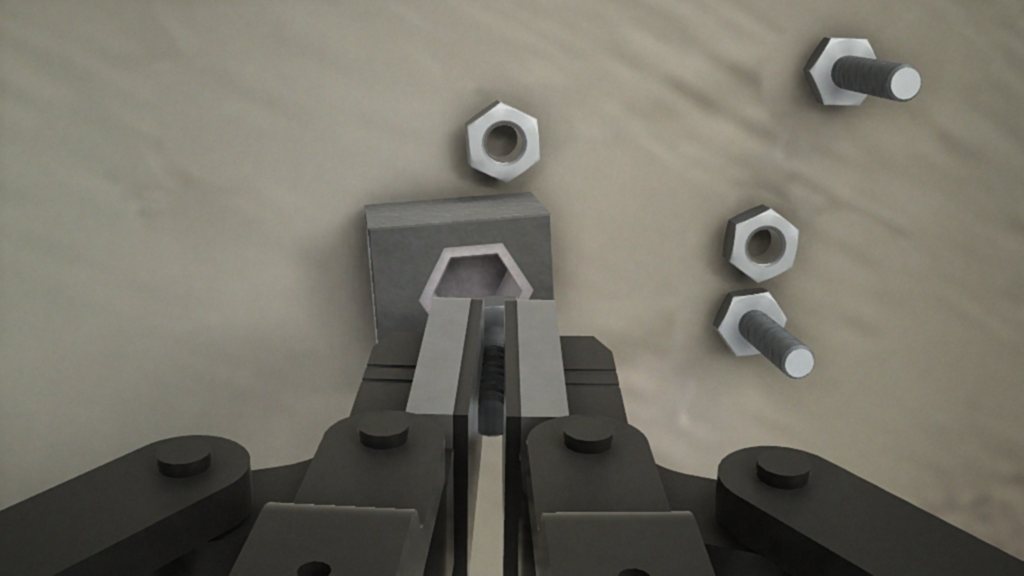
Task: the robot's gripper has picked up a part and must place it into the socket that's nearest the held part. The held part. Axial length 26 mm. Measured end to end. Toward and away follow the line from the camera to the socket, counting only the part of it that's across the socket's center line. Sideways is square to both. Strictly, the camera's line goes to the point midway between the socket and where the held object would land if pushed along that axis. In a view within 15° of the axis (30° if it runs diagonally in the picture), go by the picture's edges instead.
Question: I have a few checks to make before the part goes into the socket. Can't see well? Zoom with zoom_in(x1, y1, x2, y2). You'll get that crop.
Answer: zoom_in(310, 190, 580, 460)
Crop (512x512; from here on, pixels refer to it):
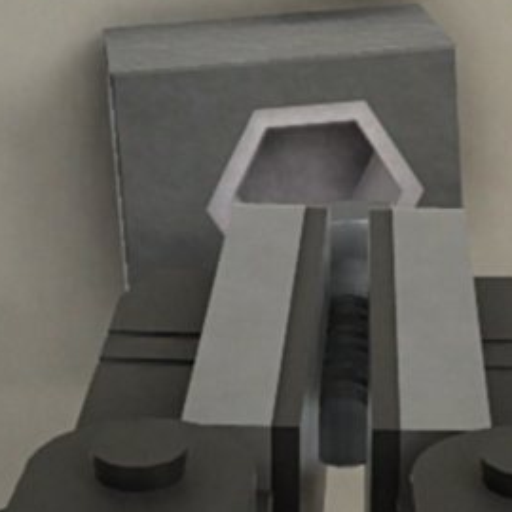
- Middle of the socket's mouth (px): x=315, y=199
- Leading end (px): x=351, y=270
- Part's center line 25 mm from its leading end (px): x=344, y=422
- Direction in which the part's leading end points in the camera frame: [0.01, -0.37, 0.93]
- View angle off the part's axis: 23.8 deg
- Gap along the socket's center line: 21 mm
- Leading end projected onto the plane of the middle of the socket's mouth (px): x=318, y=199
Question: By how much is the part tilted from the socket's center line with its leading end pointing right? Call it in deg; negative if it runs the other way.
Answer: 10.7
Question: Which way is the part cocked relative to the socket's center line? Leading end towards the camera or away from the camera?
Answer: Towards
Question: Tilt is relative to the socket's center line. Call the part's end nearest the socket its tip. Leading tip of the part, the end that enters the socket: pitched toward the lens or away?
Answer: Toward the lens
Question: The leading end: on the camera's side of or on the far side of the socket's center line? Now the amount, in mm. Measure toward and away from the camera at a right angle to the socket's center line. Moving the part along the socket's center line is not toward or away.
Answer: 0 mm
